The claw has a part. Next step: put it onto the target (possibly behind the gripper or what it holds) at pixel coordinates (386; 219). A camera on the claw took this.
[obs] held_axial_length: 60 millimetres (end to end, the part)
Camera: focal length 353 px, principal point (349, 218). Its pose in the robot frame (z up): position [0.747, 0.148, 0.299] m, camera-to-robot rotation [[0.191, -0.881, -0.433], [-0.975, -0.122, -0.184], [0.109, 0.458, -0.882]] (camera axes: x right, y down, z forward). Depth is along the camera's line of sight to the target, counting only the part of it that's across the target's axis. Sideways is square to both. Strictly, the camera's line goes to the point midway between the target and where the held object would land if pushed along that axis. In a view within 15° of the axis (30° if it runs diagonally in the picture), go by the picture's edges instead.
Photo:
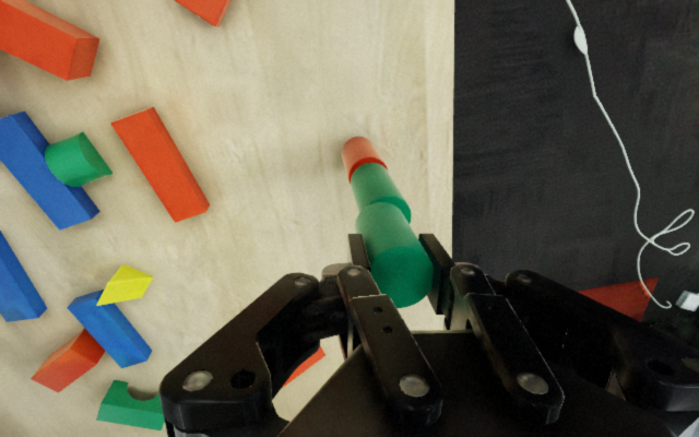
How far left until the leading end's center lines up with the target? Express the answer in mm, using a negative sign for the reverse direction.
-5
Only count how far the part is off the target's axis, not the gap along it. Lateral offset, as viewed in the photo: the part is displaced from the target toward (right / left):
Left
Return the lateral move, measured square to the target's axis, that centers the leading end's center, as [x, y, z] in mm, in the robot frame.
[3.0, -4.1, 0.0]
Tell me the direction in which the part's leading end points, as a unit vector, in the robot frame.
[-0.11, -0.07, -0.99]
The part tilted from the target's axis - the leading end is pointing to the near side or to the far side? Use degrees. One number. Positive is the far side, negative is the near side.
7
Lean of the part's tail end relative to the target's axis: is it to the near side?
Yes
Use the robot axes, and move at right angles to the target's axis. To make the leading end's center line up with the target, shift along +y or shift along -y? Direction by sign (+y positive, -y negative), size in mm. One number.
-4
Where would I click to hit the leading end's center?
(380, 226)
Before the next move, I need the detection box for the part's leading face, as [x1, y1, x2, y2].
[354, 201, 405, 249]
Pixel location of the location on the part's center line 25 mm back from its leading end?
(387, 244)
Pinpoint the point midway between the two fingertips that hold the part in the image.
(389, 251)
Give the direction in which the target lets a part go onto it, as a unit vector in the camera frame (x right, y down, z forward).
[-0.11, -0.46, 0.88]
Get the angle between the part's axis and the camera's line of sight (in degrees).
23
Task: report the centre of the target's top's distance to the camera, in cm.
20.7 cm
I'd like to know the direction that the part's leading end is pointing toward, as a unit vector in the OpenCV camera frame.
[-0.06, -0.35, 0.93]
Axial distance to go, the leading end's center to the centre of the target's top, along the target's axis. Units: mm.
4 mm
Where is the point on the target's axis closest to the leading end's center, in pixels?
(388, 222)
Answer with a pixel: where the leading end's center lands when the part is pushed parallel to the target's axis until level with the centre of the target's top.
(378, 223)
